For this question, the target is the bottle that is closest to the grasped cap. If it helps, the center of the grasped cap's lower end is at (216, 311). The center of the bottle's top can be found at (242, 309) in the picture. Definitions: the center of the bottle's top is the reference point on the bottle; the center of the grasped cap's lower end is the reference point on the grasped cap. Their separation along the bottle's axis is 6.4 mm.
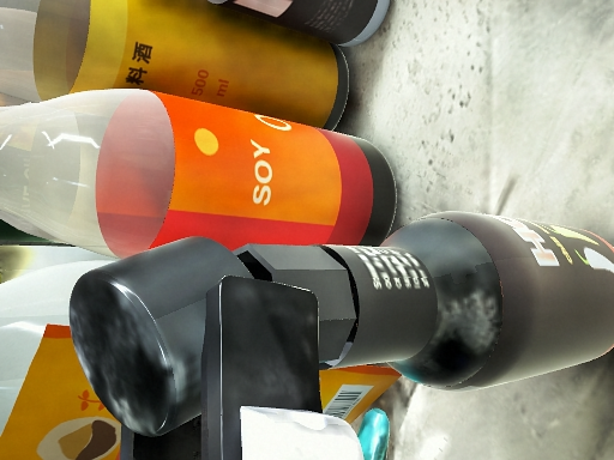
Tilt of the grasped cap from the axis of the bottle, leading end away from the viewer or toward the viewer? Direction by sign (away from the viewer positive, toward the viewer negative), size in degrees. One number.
4
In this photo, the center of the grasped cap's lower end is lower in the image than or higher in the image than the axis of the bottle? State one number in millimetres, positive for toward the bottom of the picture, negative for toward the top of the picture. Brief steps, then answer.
Leading end at (216, 311), bottle at (242, 309)
Gap along the axis ≈ 6.4 mm
Pushed straight on, it lands at (241, 310)
Its miss has a component of 0.9 px toward the bottom of the picture
Scale that way ≈ 4.65 px/mm
Offset = 0.9 / 4.65 = 0.2 mm
Answer: 0.2
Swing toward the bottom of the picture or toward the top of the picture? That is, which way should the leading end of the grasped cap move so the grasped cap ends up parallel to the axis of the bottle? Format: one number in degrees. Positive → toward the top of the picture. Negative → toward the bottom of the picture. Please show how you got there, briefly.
Leading end at (216, 311)
20 mm back along its center line: (135, 348)
If it were straight, that would be at (127, 315)
The difference has a component of 33.6 px toward the bottom of the picture
At about 5.35 px/mm, that's 33.6 / 5.35 = 6.3 mm
Its rear end leans asin(6.3 / 20) = 18° that way, so its leading end points toward the top of the picture
Answer: -18
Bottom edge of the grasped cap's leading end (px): (238, 386)
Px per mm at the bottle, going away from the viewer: 2.7
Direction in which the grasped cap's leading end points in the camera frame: [0.66, -0.26, 0.71]
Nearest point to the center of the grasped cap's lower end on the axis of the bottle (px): (217, 310)
